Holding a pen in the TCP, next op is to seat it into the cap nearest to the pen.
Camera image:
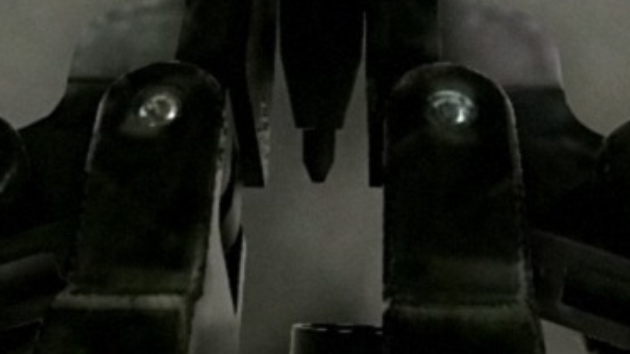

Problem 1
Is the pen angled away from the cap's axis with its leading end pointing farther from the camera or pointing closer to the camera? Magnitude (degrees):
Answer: farther, 7.8 deg

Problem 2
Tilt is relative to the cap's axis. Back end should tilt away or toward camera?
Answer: away

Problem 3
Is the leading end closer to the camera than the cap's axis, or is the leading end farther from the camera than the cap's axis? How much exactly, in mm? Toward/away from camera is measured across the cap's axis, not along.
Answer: Can't tell exactly from this view: probably between 10 mm closer and 6 mm farther. A closer look or another angle would help.

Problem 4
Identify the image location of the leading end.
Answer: (317, 184)

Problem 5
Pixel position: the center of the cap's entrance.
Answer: (358, 328)

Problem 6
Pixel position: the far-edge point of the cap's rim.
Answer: (357, 325)

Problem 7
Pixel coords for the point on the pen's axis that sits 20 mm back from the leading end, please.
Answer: (321, 22)

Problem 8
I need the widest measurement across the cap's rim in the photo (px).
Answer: 115 px

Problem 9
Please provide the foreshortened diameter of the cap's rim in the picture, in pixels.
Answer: 6 px

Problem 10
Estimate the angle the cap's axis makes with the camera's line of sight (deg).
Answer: 87.2 deg

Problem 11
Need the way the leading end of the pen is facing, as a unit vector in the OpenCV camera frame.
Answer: [-0.03, 0.99, -0.15]

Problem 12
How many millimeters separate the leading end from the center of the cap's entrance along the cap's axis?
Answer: 17 mm

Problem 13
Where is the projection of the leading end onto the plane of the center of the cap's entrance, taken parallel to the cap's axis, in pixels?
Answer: (314, 326)

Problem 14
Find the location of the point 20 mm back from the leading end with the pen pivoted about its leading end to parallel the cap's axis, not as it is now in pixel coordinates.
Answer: (322, 25)
